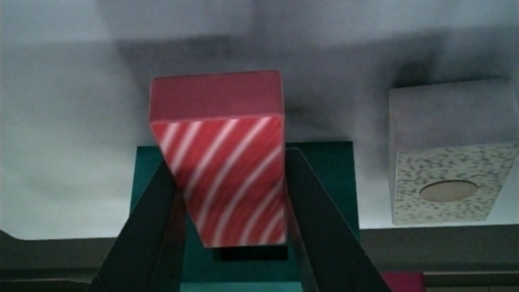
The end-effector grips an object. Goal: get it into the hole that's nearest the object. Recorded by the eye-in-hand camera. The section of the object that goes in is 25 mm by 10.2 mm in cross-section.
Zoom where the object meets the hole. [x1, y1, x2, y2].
[120, 20, 390, 290]
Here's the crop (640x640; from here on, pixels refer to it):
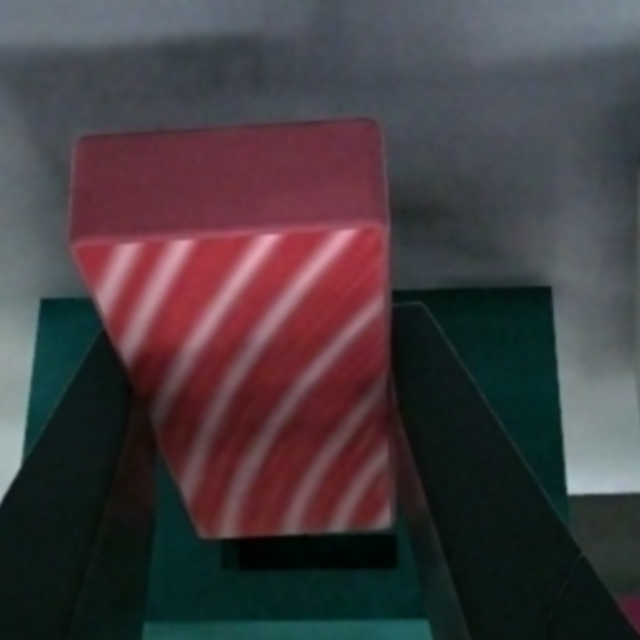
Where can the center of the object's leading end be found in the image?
(296, 497)
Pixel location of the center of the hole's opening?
(308, 532)
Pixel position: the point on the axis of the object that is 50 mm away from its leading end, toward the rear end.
(257, 321)
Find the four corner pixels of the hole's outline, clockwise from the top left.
(223, 498), (396, 495), (397, 568), (220, 570)
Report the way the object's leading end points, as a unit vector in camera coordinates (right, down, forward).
[0.05, 0.47, 0.88]
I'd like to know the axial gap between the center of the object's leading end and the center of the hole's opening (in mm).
26 mm
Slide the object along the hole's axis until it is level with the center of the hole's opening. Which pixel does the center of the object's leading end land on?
(312, 553)
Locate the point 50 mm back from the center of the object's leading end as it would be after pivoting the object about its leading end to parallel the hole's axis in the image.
(249, 331)
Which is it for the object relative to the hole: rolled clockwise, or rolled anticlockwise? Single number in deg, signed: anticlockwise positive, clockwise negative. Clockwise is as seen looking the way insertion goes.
3
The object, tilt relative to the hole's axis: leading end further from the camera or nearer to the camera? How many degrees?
Nearer, 1 degree
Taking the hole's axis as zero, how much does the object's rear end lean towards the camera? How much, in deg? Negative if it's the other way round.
-1
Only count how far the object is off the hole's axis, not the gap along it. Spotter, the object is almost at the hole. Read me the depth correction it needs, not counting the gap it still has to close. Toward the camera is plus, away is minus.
-3 mm
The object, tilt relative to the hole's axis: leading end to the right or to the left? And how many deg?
Left, 1 degree
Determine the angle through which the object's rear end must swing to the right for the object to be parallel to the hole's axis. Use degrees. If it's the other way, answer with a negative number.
-1
